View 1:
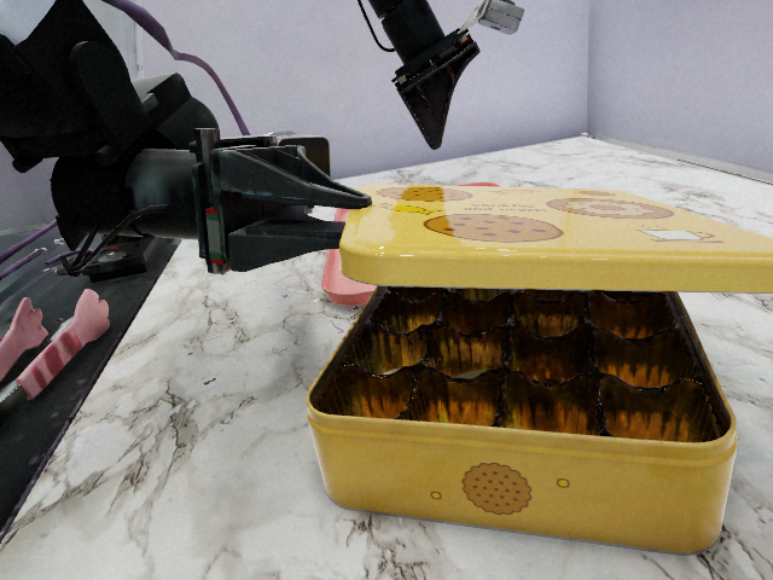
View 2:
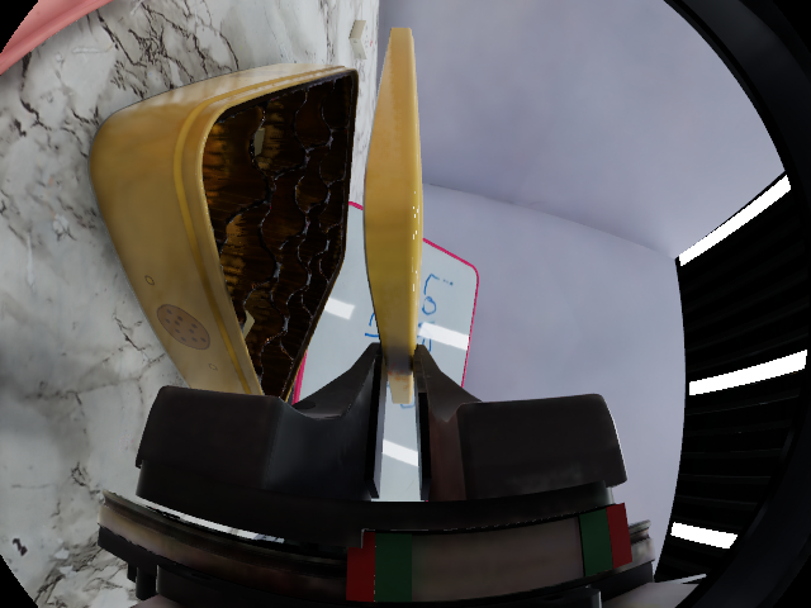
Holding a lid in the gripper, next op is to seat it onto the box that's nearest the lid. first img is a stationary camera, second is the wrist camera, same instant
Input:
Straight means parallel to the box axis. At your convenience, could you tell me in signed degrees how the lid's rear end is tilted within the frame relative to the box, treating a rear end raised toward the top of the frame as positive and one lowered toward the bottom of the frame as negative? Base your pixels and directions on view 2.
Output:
+11°
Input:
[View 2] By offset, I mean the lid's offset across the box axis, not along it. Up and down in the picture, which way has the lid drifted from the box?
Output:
Up
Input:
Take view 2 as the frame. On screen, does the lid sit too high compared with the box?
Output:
Yes
